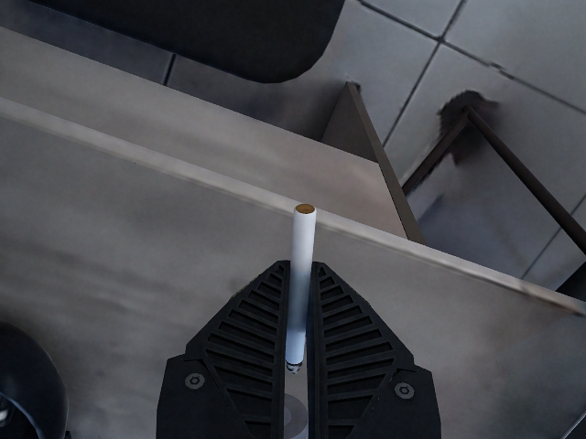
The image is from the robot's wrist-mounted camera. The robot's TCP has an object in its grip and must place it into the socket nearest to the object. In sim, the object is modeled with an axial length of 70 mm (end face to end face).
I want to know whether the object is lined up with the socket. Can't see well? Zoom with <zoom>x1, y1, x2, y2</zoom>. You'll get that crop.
<zoom>200, 270, 360, 430</zoom>
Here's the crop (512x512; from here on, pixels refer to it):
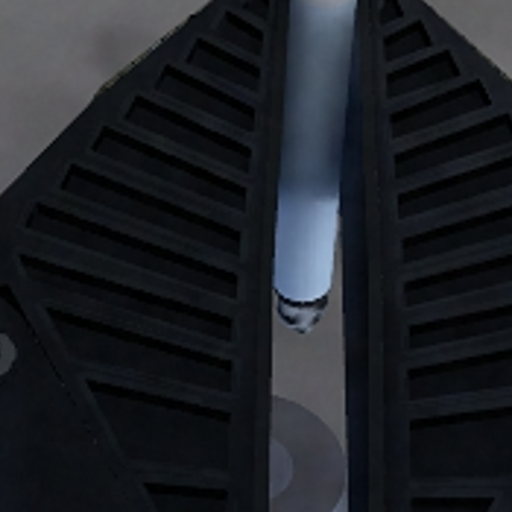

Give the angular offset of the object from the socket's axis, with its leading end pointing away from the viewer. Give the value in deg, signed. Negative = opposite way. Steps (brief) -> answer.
If it were straight, the object would be seen about 47° from end-on
It's seen about 40° from end-on
Its tail end leans 47 - 40 = 7° toward the viewer, so its leading end points away from the viewer
=> 7

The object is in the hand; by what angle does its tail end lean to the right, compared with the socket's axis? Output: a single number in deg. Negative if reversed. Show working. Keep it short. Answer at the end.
Leading end at (298, 322)
30 mm back along its center line: (313, 128)
If it were straight, that would be at (320, 108)
The difference has a component of 5.2 px to the left
At about 9.53 px/mm, that's 5.2 / 9.53 = 0.5 mm
Its tail end leans asin(0.5 / 30) = 1° that way, so its leading end points to the right
=> -1

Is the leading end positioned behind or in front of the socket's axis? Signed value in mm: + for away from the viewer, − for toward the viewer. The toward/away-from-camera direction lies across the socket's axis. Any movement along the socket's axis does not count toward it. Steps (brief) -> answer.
Leading end at (298, 322), socket at (251, 464)
Gap along the axis ≈ 23.0 mm
Pushed straight in, it lands at (284, 466)
Its miss has a component of 1.9 px away from the viewer
Scale that way ≈ 6.59 px/mm
Offset = 1.9 / 6.59 = 0.3 mm
=> 0.3

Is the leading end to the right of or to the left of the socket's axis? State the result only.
Right
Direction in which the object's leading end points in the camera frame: [-0.05, 0.83, 0.55]
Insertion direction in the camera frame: [-0.08, 0.89, 0.45]
